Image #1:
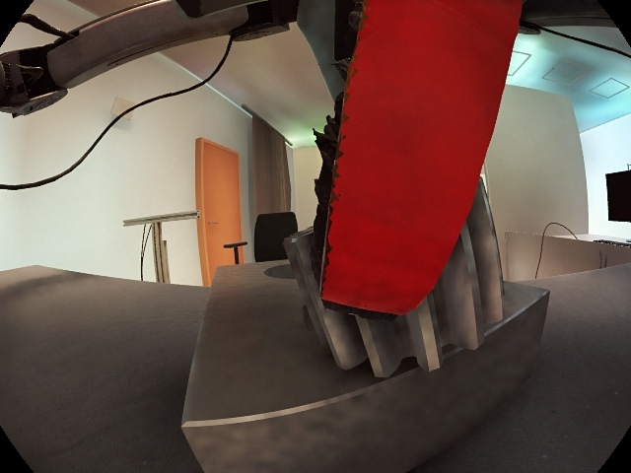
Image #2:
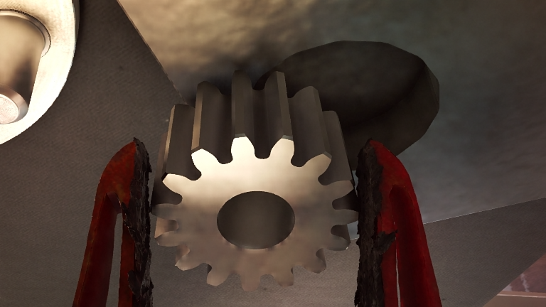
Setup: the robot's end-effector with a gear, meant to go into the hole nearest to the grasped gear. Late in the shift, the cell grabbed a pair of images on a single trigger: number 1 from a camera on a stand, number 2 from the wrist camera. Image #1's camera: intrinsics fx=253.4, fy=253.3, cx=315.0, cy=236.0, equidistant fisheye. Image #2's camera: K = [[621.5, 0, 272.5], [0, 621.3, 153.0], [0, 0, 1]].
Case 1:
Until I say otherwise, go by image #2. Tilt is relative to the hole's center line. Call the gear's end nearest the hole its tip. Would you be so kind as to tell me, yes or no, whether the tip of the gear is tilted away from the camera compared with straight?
Yes
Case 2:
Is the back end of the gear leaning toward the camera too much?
Yes
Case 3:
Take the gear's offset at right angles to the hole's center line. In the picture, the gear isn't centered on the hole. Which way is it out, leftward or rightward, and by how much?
Leftward, 21.5 mm
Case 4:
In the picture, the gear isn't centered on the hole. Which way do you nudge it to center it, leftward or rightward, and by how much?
Rightward, 21.5 mm
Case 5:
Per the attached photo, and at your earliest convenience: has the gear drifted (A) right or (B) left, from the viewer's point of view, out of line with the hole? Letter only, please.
B
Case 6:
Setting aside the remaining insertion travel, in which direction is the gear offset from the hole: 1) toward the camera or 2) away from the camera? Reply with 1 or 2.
2
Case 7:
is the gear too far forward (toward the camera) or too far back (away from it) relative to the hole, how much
too far back, 1.0 mm
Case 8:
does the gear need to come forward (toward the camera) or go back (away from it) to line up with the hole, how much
forward, 1.0 mm
